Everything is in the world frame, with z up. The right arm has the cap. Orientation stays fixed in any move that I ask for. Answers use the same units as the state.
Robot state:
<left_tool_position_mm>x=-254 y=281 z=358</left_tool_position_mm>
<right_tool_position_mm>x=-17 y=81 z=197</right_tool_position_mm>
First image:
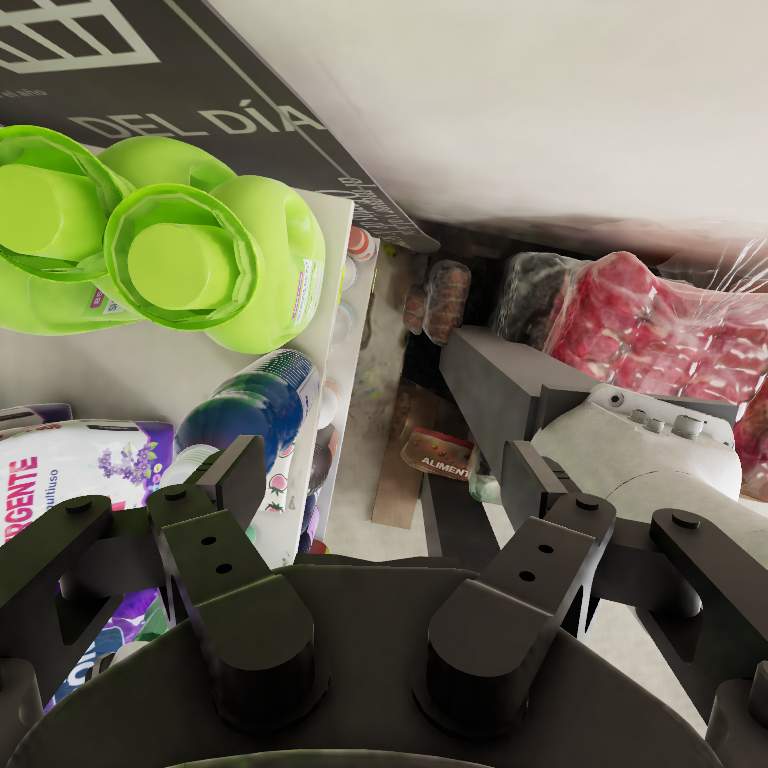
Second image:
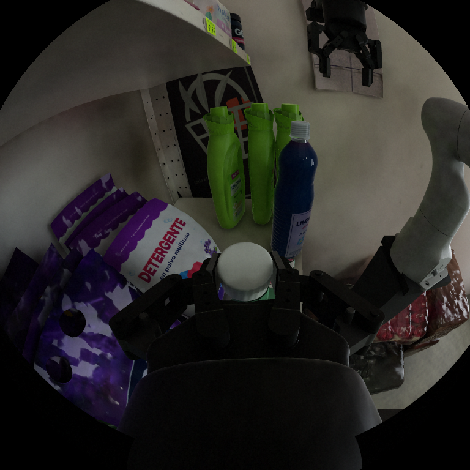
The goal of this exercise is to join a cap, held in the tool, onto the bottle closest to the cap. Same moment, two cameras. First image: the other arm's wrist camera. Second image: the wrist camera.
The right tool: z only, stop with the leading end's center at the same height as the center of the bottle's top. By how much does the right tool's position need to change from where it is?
x=0 y=0 z=-8
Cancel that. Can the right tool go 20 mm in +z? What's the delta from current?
x=0 y=0 z=20
